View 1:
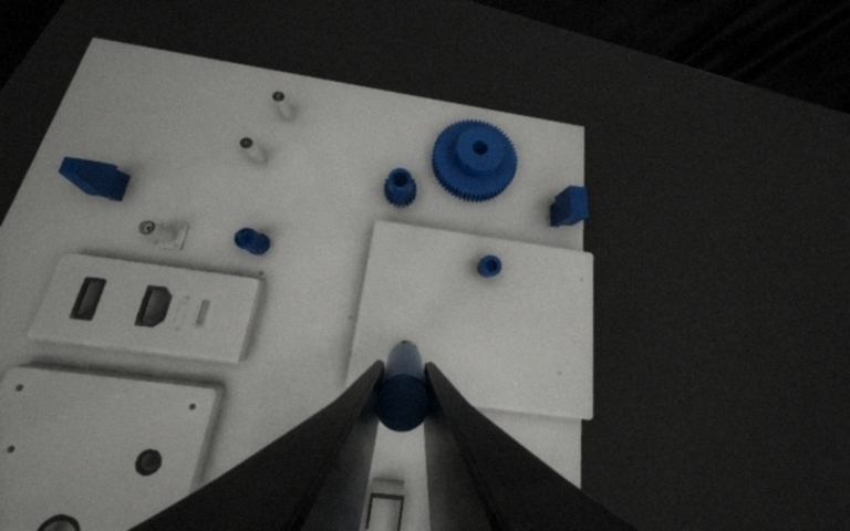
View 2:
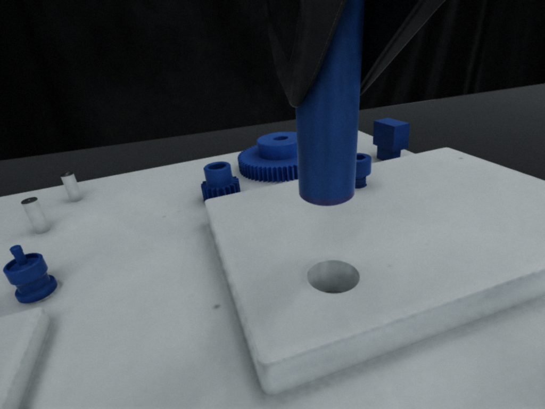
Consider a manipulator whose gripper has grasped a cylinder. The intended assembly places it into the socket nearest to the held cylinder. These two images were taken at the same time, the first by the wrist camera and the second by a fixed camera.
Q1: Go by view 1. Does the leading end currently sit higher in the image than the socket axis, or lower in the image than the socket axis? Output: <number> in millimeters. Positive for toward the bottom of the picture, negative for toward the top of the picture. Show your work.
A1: Leading end at [404, 360], socket at [404, 355]
Gap along the axis ≈ 29.0 mm
Pushed straight in, it lands at [404, 351]
Its miss has a component of 3.7 px toward the top of the picture
Scale that way ≈ 1.75 px/mm
Offset = 3.7 / 1.75 = 2.1 mm
Answer: -2.1
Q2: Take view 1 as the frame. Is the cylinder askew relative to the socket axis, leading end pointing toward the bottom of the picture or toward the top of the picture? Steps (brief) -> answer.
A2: Leading end at [404, 360]
30 mm back along its center line: [403, 380]
If it were straight, that would be at [404, 374]
The difference has a component of 6.1 px toward the bottom of the picture
At about 2.88 px/mm, that's 6.1 / 2.88 = 2.1 mm
Its rear end leans asin(2.1 / 30) = 4° that way, so its leading end points toward the top of the picture
Answer: Up
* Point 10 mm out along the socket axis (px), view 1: [404, 358]
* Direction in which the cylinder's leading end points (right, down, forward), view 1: [-0.07, 0.12, 0.99]
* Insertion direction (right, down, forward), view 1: [-0.08, 0.19, 0.98]
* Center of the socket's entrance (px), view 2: [332, 275]
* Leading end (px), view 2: [326, 192]
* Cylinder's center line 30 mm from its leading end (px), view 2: [326, 87]
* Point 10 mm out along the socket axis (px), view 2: [332, 249]
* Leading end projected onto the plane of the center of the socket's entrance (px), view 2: [328, 272]
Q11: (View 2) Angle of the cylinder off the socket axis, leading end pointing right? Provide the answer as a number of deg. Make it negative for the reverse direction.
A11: -2
